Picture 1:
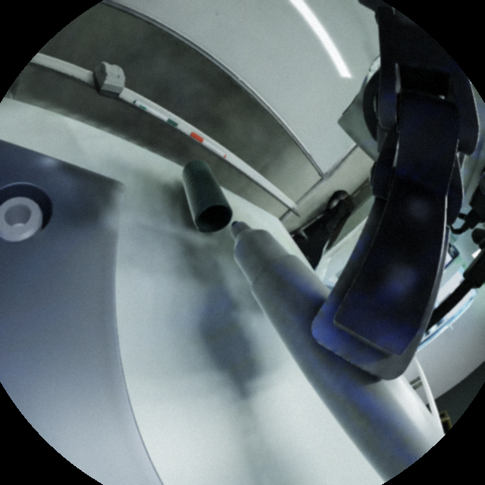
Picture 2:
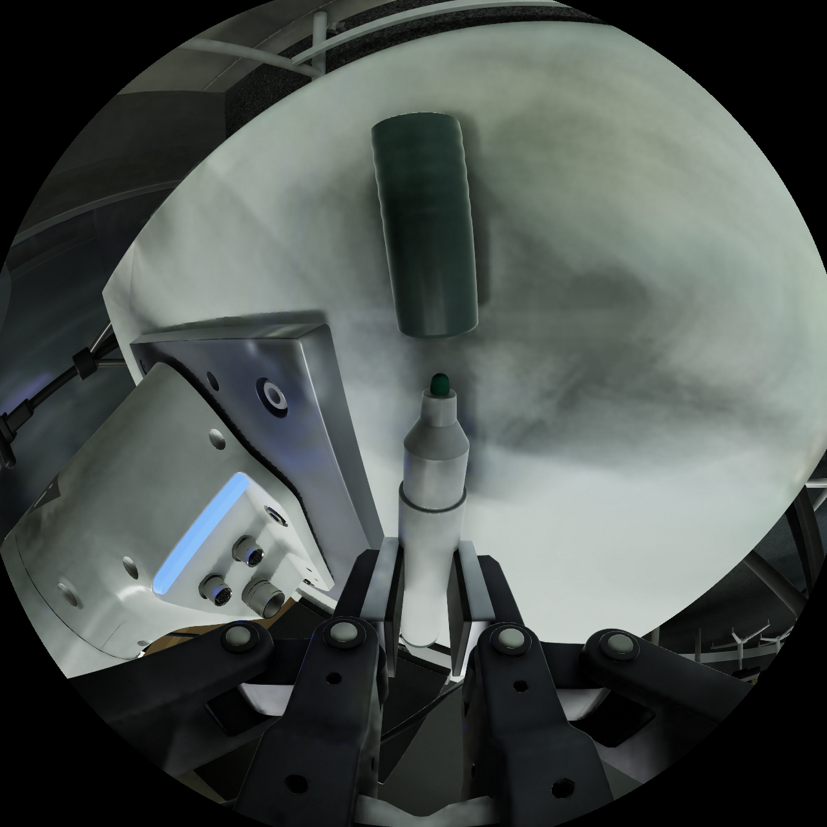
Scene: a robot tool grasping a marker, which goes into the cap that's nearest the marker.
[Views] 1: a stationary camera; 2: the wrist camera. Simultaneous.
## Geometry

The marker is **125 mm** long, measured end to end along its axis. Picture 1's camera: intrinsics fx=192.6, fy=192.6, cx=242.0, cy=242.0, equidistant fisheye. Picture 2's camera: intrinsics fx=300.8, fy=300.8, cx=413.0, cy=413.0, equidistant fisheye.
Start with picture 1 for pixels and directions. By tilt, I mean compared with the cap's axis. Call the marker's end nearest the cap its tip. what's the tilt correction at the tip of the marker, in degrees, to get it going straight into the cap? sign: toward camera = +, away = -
+9°
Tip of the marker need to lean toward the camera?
Yes
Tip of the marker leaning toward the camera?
No
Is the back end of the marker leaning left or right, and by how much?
Right, 7°
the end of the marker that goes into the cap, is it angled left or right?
left
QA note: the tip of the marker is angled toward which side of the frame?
Left
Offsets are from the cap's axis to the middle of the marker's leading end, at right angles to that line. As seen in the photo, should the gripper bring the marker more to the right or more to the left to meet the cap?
It should bring it more to the left.
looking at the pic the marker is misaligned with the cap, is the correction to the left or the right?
to the left
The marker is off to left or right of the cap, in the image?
Right
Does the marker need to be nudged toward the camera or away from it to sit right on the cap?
Away from it
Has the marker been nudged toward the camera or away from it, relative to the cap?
Toward it
